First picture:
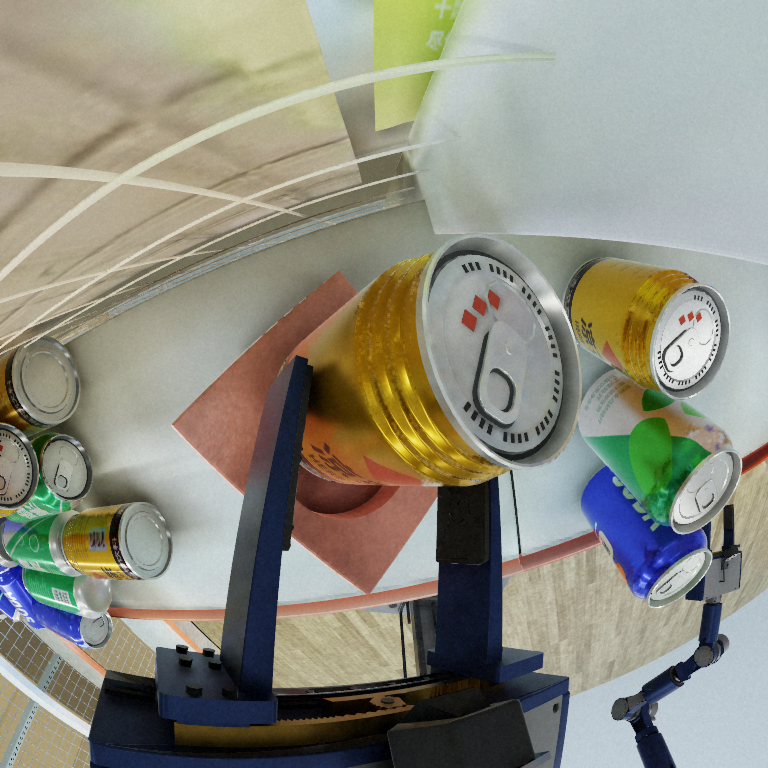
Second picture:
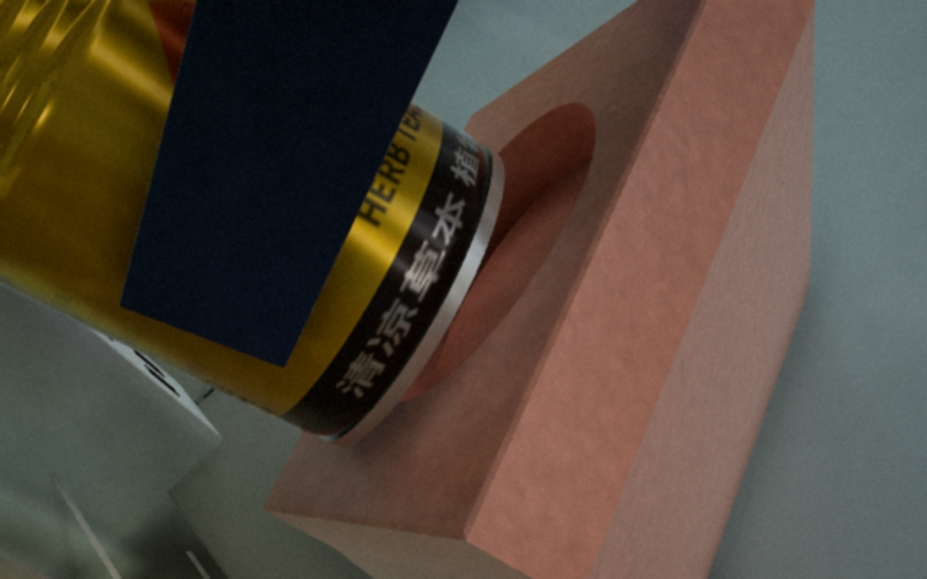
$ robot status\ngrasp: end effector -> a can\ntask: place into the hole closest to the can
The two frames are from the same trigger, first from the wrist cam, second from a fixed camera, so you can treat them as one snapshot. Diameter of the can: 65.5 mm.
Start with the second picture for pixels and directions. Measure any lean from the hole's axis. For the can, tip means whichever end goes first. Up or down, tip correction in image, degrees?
Down 4°

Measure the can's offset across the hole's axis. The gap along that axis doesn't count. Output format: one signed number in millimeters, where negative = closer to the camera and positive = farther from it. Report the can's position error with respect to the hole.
3

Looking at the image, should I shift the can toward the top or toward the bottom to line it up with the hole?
Shift it toward the top of the image.

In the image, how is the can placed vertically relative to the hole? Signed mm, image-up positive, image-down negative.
-15 mm
